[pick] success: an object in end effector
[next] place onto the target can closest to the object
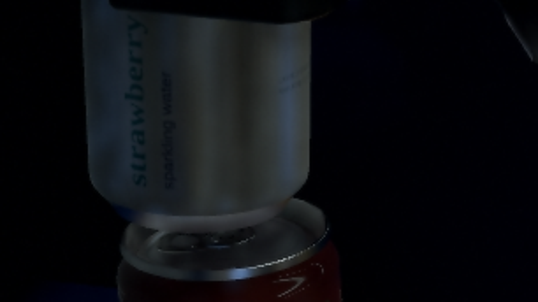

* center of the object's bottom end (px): x=200, y=200
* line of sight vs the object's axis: 69°
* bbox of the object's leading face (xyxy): [110, 170, 290, 235]
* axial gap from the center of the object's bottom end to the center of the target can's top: 3 mm
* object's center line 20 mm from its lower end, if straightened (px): x=194, y=129
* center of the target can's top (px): x=225, y=228
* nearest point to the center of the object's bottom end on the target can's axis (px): x=225, y=219
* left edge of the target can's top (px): x=119, y=238
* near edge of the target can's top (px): x=230, y=270
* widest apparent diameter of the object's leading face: 180 px
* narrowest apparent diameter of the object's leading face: 65 px

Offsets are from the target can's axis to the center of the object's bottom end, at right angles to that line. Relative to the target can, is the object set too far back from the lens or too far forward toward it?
Too far back from the lens, 15 mm.

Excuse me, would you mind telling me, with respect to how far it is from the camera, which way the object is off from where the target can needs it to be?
Too far from the camera
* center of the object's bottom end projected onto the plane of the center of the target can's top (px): x=201, y=209

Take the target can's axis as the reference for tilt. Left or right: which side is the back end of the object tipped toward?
Right

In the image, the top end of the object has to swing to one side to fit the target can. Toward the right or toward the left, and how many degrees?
Toward the left, 4°
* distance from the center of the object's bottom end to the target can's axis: 16 mm
